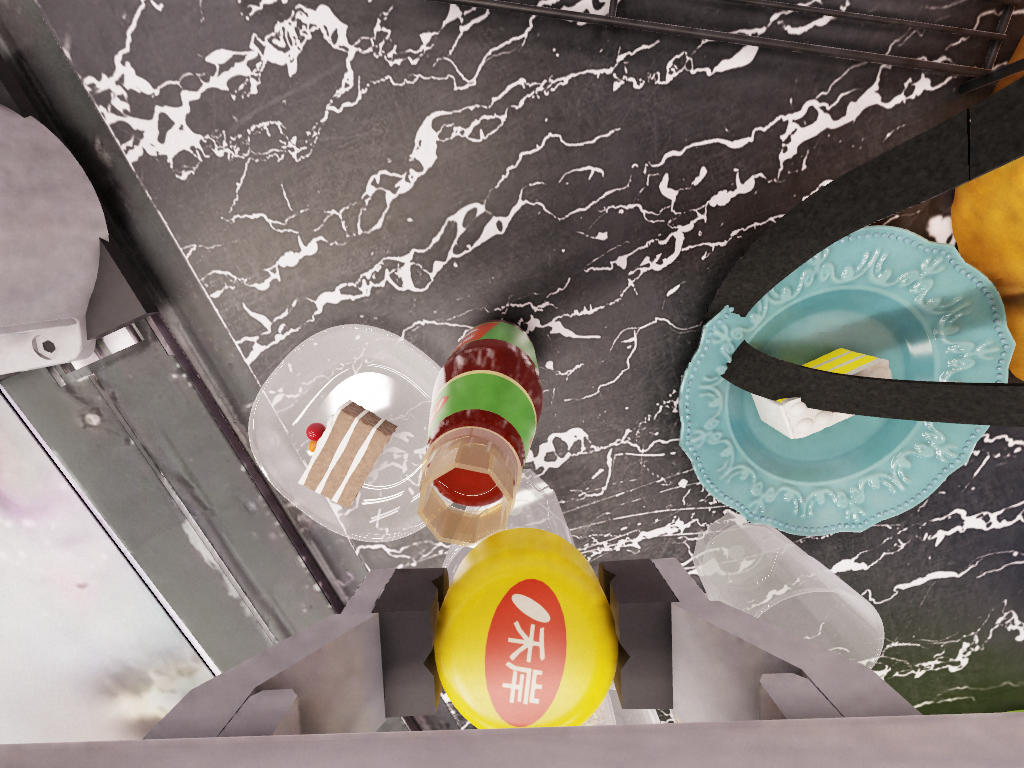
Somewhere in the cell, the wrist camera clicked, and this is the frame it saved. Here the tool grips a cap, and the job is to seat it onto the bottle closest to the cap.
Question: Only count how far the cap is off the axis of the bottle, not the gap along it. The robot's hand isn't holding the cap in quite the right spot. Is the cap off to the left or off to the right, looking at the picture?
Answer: It's off to the right.

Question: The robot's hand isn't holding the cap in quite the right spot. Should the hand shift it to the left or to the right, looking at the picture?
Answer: It should shift it to the left.

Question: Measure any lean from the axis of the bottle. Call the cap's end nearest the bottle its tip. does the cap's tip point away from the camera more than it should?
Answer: yes

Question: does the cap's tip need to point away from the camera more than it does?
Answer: no

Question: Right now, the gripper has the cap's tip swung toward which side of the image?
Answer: Right

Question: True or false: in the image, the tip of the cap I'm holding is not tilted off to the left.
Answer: True

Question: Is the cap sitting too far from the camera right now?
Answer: Yes
